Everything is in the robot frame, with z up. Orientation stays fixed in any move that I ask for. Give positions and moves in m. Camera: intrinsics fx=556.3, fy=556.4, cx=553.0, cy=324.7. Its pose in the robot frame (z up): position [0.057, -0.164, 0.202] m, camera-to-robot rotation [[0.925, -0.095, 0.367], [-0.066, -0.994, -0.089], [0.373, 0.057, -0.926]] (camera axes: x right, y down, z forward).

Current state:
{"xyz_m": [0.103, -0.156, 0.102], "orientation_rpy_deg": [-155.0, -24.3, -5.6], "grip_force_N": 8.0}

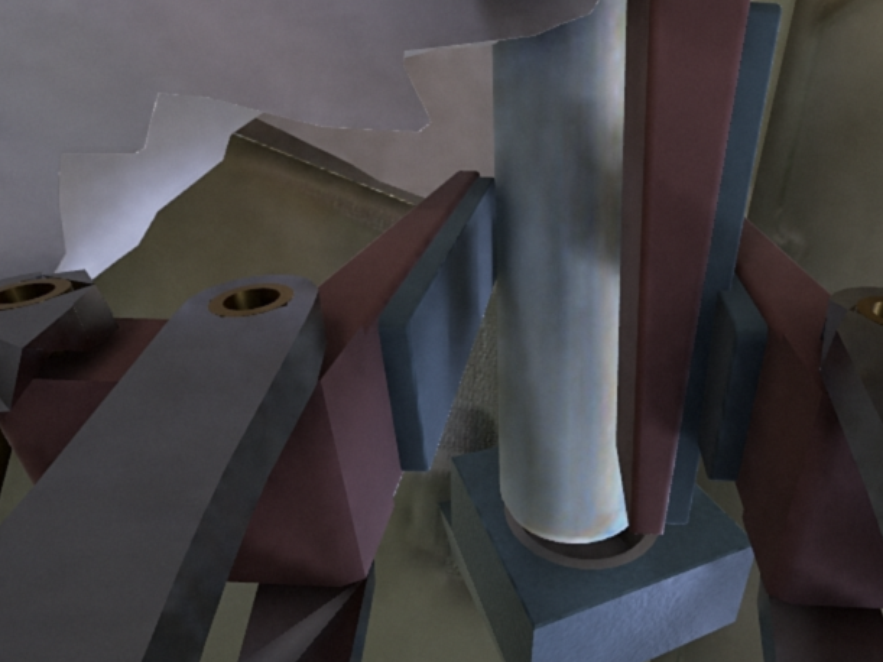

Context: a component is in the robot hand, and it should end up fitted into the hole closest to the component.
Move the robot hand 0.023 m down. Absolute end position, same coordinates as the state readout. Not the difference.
[0.103, -0.156, 0.079]
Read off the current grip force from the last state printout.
8.0 N
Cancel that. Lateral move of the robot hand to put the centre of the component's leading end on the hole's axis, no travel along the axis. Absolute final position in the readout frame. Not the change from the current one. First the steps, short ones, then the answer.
Now at [0.103, -0.156, 0.102]
Move by [0.007, 0.003, -0.007]
x: 0.103 + 0.007 = 0.110
y: -0.156 + 0.003 = -0.153
z: 0.102 - 0.007 = 0.095
So: [0.110, -0.153, 0.095]
